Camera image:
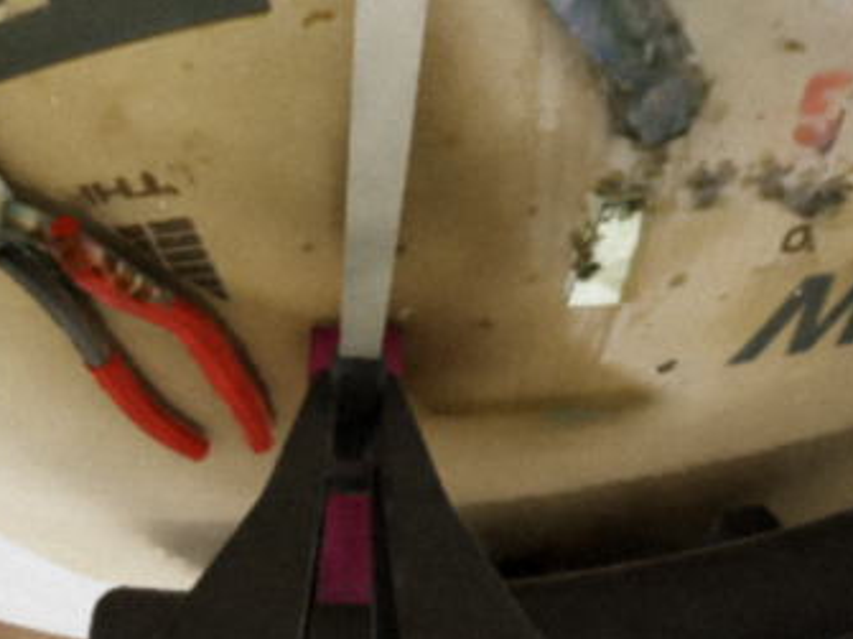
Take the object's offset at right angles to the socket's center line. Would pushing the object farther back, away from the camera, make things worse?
No

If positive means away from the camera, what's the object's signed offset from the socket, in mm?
-2.2 mm

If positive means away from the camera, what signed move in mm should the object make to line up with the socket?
+2.2 mm
